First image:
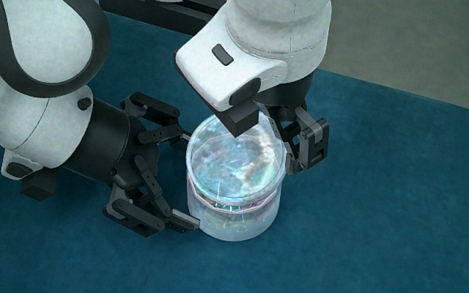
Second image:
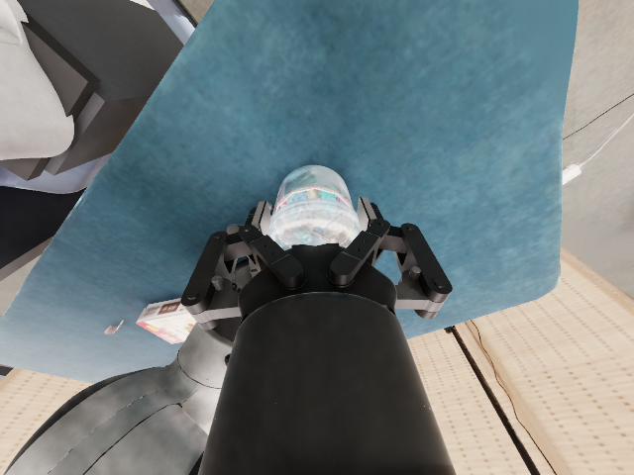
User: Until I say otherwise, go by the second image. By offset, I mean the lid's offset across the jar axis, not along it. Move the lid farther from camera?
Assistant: Yes
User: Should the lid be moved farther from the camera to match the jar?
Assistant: Yes
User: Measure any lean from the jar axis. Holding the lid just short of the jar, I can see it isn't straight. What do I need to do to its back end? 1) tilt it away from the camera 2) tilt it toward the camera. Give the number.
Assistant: 2
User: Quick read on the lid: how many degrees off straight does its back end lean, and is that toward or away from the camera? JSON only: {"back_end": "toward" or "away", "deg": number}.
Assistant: {"back_end": "away", "deg": 11.7}
